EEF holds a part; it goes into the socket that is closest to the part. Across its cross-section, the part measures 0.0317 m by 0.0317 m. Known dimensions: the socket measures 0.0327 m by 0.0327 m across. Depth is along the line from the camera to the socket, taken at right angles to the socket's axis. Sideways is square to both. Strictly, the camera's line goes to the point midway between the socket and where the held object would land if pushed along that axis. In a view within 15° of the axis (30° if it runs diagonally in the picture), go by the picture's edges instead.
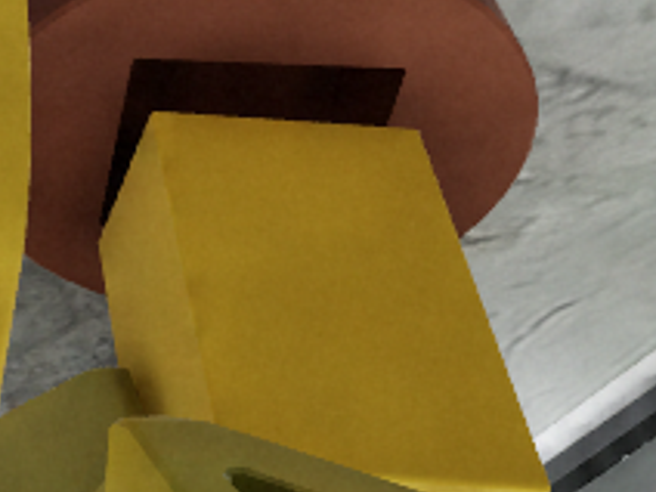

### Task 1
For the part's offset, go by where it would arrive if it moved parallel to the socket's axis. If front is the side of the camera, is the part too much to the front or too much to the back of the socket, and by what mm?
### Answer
Too much to the back, 1.8 mm.
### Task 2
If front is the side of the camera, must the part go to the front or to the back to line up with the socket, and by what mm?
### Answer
To the front, 1.8 mm.
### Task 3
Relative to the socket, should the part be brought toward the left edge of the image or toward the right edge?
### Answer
It should be brought toward the right edge.
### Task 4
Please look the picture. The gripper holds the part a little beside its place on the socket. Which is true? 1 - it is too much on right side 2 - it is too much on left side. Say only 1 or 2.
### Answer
2
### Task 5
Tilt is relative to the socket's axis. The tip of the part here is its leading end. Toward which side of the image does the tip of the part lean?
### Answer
Right
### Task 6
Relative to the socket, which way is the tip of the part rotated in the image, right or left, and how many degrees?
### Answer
Right, 2 degrees
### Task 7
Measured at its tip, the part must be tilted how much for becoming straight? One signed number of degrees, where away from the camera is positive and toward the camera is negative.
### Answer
+7°
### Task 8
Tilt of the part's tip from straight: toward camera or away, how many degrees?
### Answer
Toward, 7°
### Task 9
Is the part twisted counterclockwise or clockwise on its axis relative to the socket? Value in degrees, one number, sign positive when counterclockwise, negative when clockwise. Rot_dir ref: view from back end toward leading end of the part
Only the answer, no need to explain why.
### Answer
-3
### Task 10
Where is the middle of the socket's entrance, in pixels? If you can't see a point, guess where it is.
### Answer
(244, 151)
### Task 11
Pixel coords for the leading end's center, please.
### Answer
(249, 189)
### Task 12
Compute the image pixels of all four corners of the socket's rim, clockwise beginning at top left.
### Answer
(132, 58), (407, 68), (347, 236), (98, 225)
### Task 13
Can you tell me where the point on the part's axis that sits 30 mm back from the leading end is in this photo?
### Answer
(315, 449)
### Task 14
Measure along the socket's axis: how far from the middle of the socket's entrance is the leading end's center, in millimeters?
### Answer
4.2 mm
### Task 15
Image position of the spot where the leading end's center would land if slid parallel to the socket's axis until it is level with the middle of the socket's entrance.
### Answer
(240, 161)
